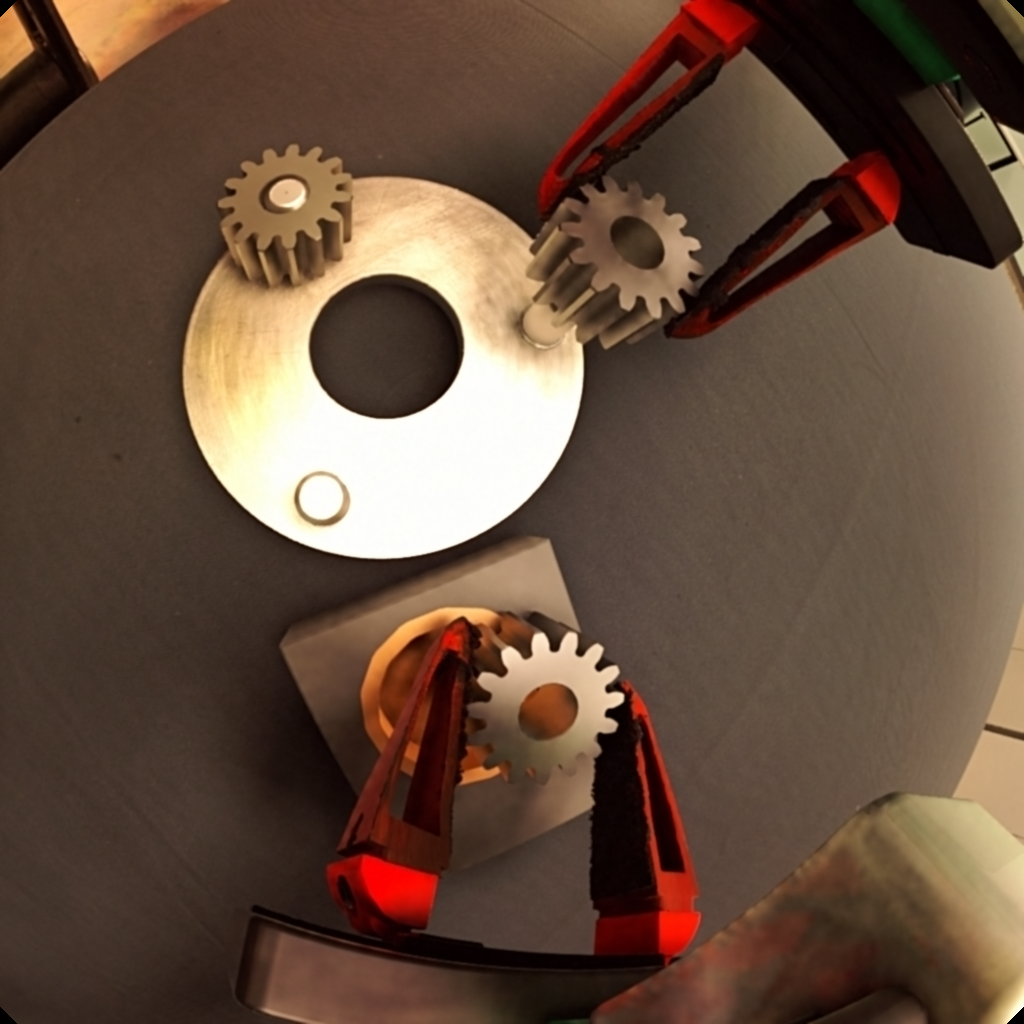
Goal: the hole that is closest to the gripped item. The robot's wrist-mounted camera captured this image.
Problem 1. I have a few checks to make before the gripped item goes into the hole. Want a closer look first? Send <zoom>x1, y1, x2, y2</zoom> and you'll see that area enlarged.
<zoom>280, 500, 740, 960</zoom>
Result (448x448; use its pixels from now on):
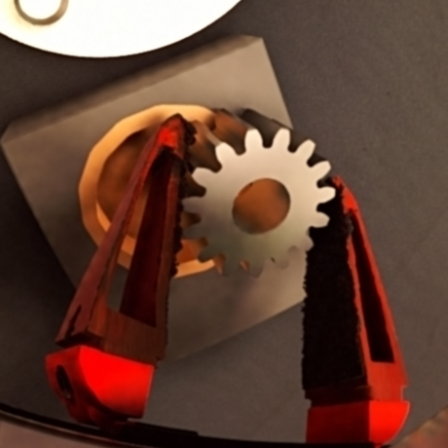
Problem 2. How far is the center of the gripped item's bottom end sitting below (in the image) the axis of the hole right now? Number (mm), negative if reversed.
-6.0
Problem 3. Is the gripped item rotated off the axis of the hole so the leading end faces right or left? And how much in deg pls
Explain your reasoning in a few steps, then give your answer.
Leading end at (230, 175)
20 mm back along its center line: (254, 200)
If it were straight, that would be at (254, 199)
The difference has a component of 0.5 px right
At about 3.64 px/mm, that's 0.5 / 3.64 = 0.1 mm
Its back end leans asin(0.1 / 20) = 0° that way
Answer: 0°
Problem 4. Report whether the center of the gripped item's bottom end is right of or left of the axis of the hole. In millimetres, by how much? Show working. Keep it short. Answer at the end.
Leading end at (230, 175), hole at (175, 196)
Gap along the axis ≈ 2.4 mm
Pushed straight in, it lands at (228, 173)
Its miss has a component of 53.5 px right
Scale that way ≈ 3.26 px/mm
Offset = 53.5 / 3.26 = 16.4 mm
Answer: Right, 16.4 mm
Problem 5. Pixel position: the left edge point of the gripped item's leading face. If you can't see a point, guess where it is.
(159, 182)
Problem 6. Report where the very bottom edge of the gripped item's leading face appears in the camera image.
(230, 238)
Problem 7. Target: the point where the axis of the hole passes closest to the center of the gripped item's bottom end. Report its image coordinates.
(176, 199)
